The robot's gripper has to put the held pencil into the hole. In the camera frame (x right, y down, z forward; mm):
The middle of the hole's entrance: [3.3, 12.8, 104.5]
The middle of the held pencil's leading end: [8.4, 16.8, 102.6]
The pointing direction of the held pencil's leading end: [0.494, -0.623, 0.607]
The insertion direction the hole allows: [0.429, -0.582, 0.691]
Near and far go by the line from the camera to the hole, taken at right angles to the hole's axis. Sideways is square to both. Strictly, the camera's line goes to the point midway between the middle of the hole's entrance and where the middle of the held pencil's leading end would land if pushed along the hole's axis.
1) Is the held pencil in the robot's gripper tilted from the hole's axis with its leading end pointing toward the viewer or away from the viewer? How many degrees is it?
6° toward

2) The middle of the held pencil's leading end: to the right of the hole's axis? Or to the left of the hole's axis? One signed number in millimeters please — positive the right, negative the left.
7

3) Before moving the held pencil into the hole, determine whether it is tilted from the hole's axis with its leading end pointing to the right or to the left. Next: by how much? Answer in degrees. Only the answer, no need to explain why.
3° right
